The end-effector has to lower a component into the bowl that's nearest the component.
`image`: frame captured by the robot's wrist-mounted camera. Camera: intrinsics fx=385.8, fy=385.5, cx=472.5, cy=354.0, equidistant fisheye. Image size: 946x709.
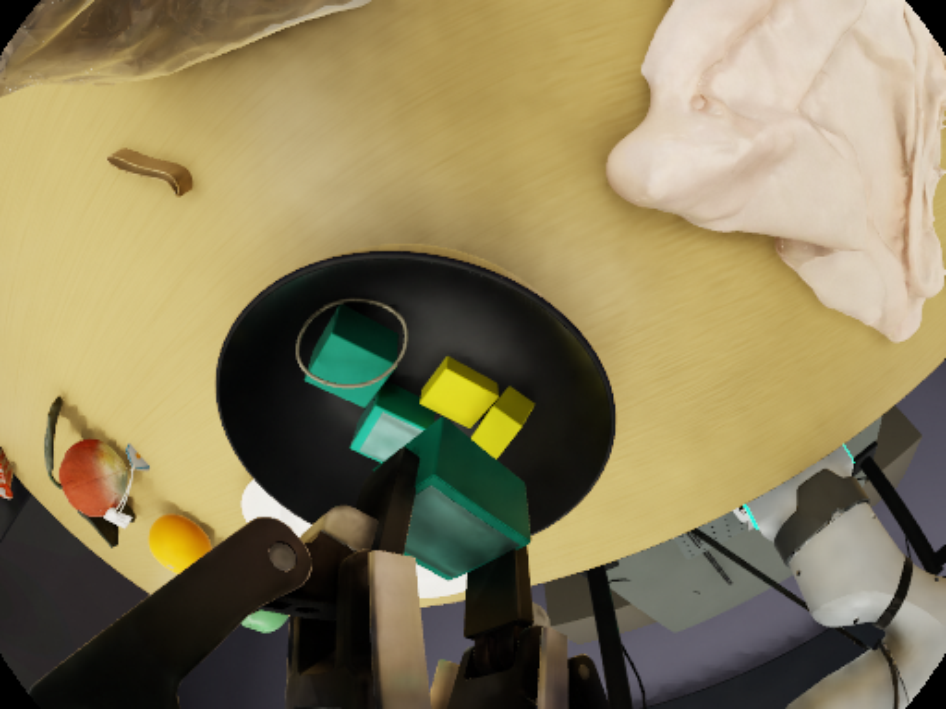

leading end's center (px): (448, 477)
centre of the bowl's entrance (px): (405, 459)
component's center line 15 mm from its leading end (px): (445, 509)
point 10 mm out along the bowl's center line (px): (402, 478)
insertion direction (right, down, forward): [0.00, -0.53, 0.85]
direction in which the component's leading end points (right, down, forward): [0.03, -0.45, 0.89]
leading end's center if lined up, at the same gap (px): (399, 495)
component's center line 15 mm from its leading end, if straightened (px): (446, 512)
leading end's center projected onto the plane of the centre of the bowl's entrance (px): (450, 440)
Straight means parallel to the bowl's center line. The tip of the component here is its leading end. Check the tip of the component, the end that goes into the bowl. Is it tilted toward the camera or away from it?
Away from it
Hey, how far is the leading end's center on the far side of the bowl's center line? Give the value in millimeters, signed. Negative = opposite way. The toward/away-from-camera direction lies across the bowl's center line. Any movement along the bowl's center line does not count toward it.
-14.7
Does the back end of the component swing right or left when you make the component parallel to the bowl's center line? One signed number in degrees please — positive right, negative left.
2
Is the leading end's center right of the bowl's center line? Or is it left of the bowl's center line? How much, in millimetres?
16.8 mm right
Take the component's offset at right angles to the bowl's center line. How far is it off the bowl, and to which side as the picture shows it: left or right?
16.8 mm to the right
